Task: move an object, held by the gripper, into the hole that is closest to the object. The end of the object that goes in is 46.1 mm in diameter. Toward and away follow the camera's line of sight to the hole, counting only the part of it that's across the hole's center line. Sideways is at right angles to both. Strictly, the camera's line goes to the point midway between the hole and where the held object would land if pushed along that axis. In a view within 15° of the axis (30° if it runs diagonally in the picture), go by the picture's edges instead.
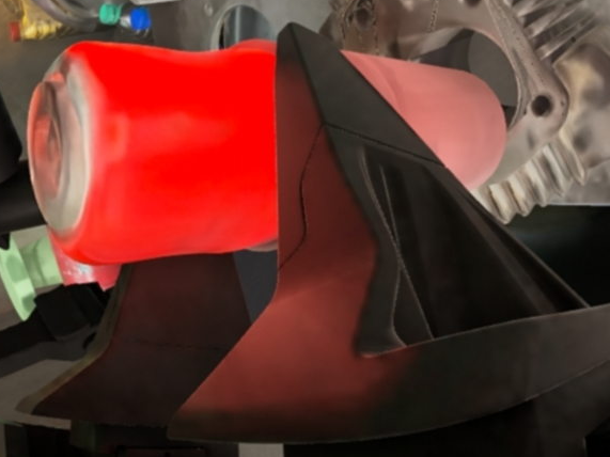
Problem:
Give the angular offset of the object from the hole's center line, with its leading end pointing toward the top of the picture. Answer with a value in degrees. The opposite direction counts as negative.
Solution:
-13
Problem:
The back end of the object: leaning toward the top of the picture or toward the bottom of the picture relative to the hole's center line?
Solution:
up
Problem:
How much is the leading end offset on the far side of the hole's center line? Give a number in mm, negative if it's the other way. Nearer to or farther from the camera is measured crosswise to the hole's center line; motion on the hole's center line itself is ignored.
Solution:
7.8
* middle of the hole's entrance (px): [457, 91]
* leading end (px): [448, 132]
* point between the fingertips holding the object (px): [234, 108]
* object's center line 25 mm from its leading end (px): [415, 135]
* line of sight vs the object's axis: 27°
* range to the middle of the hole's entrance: 18.6 cm
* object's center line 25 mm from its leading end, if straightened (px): [417, 154]
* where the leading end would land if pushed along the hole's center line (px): [457, 126]
